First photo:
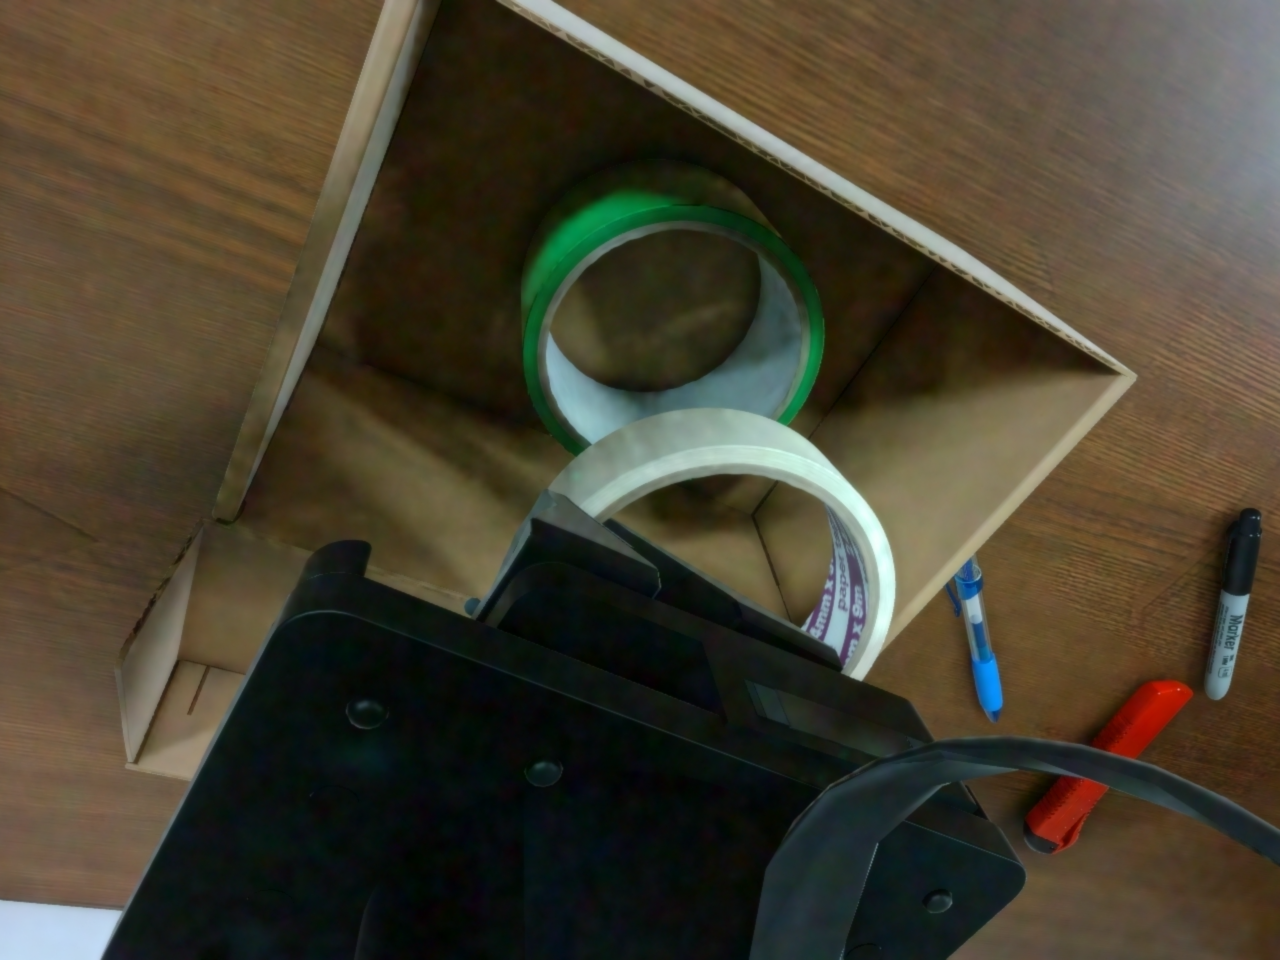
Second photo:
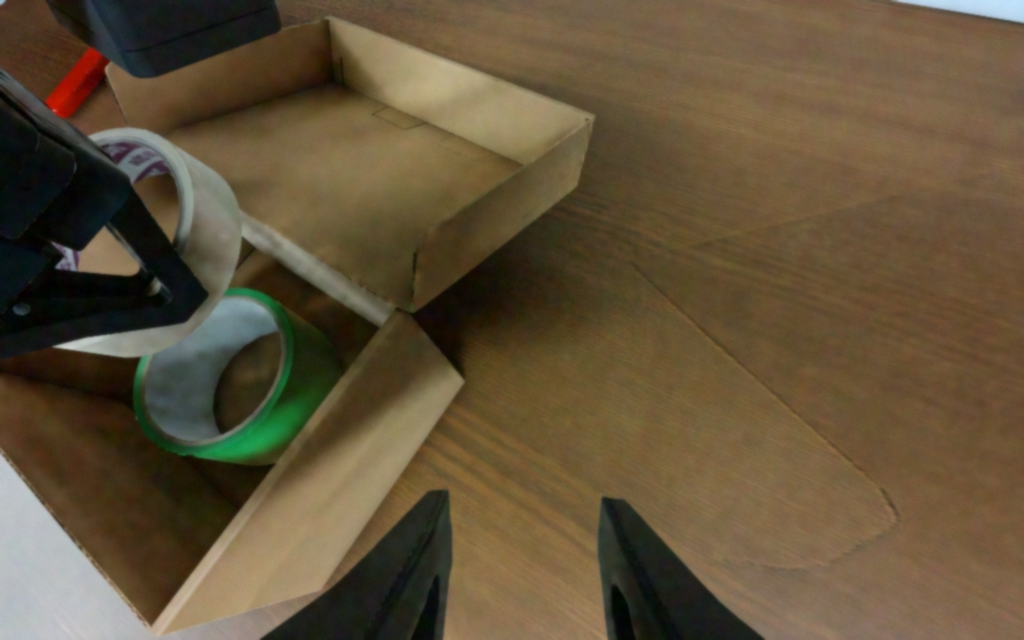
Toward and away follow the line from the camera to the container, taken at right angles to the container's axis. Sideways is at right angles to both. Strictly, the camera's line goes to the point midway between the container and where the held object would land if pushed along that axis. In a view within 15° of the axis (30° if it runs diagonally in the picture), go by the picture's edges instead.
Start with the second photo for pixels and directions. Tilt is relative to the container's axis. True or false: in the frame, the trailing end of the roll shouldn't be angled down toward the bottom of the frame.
True
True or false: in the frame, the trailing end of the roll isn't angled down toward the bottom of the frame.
False
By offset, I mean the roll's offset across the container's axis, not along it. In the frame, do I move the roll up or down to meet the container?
down
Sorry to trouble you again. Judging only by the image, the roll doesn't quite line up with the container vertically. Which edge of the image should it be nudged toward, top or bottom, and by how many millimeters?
Bottom, 30.1 mm
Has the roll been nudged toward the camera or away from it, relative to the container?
Away from it
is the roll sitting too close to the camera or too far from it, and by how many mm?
too far from the camera, 12.6 mm
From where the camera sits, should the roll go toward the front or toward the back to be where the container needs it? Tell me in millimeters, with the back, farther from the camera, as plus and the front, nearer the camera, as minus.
-12.6 mm
